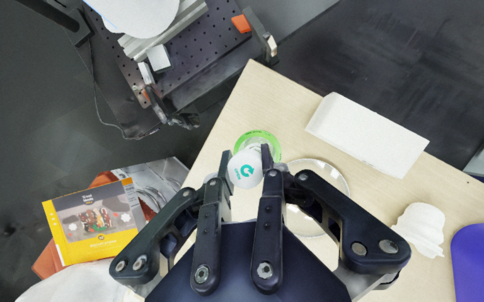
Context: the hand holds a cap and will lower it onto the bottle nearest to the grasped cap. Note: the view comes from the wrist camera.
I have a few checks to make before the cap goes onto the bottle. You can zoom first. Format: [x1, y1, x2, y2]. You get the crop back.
[190, 110, 290, 210]
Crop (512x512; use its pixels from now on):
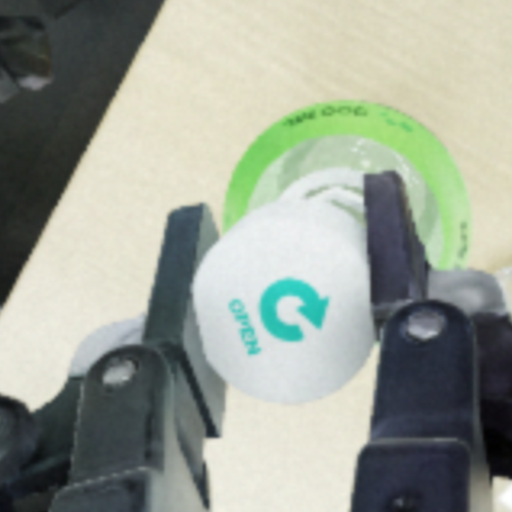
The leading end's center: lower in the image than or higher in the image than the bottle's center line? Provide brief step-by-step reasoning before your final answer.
Leading end at (299, 282), bottle at (333, 254)
Gap along the axis ≈ 22.2 mm
Pushed straight on, it lands at (310, 263)
Its miss has a component of 9.7 px down in the image
Scale that way ≈ 5.01 px/mm
Offset = 9.7 / 5.01 = 1.9 mm
Answer: lower
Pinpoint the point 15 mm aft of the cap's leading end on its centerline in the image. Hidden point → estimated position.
(288, 302)
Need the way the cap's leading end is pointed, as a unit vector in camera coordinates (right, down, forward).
[0.15, -0.14, 0.98]
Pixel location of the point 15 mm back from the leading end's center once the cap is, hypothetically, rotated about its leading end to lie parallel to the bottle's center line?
(290, 298)
